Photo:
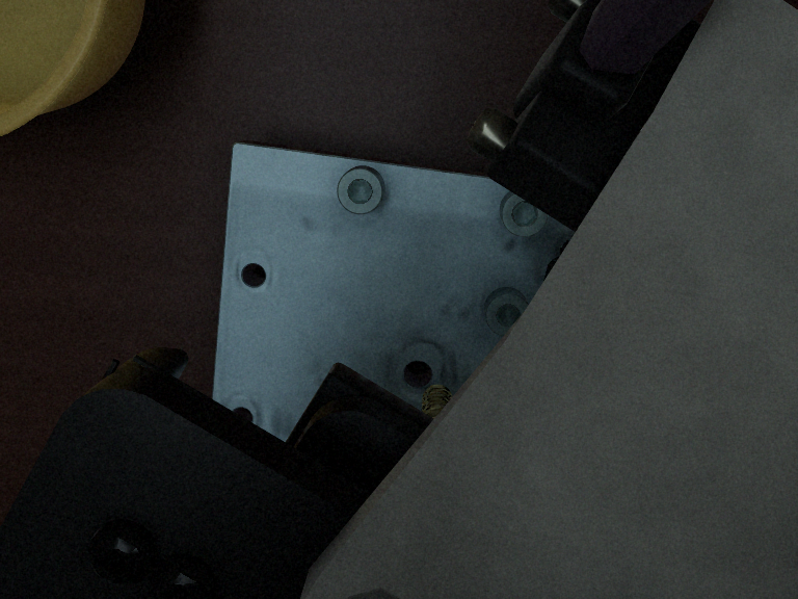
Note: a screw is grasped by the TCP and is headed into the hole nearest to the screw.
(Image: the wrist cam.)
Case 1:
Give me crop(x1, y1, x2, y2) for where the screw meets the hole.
crop(360, 300, 500, 440)
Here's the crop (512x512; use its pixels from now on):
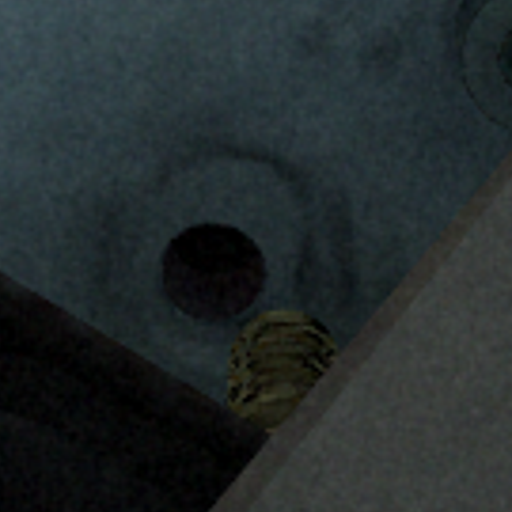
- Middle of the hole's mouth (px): x=212, y=274
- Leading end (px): x=289, y=353
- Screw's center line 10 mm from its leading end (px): x=287, y=404
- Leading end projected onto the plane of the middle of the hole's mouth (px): x=290, y=225
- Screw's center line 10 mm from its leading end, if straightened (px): x=288, y=405
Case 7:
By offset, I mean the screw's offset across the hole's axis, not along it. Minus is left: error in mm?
6.0 mm
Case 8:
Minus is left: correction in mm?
-6.0 mm
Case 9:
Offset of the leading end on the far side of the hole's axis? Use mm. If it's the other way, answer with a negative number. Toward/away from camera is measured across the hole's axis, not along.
-4.4
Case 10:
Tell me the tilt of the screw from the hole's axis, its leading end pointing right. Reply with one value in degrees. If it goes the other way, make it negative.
0
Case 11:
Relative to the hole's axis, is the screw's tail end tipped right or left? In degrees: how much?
0 degrees
